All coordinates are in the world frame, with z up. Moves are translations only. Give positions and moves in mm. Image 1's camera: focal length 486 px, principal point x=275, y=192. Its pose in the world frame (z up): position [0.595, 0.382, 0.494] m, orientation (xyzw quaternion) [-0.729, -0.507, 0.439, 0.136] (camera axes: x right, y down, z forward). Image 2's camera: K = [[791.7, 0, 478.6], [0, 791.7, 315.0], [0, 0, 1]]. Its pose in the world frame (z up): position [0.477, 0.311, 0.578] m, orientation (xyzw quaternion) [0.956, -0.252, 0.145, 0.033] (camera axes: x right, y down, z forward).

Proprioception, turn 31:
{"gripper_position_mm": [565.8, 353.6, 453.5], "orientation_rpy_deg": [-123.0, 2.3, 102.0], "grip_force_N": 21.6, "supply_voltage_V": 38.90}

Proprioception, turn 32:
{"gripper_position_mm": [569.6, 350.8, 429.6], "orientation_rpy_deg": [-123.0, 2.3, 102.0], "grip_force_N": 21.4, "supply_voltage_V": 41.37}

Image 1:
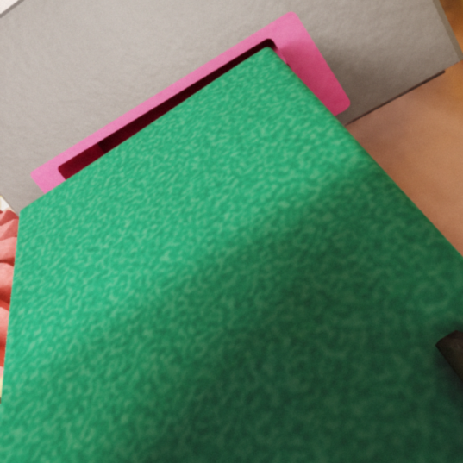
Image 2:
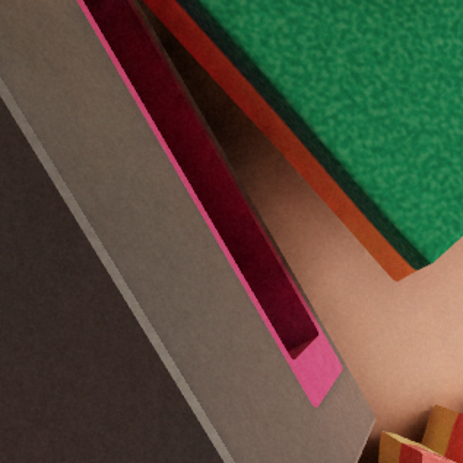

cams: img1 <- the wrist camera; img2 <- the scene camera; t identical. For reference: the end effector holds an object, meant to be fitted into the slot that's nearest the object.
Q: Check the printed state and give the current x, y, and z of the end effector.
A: [569.6, 350.8, 429.6]
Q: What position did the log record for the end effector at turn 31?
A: [565.8, 353.6, 453.5]
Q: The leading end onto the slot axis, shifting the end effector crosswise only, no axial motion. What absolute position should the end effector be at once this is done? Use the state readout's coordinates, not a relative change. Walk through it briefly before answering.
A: Now at [569.6, 350.8, 429.6]
Move by [0.0, -0.8, 0.1]
x: 569.6 + 0.0 = 569.6
y: 350.8 - 0.8 = 350.0
z: 429.6 + 0.1 = 429.7
=> [569.6, 350.0, 429.7]
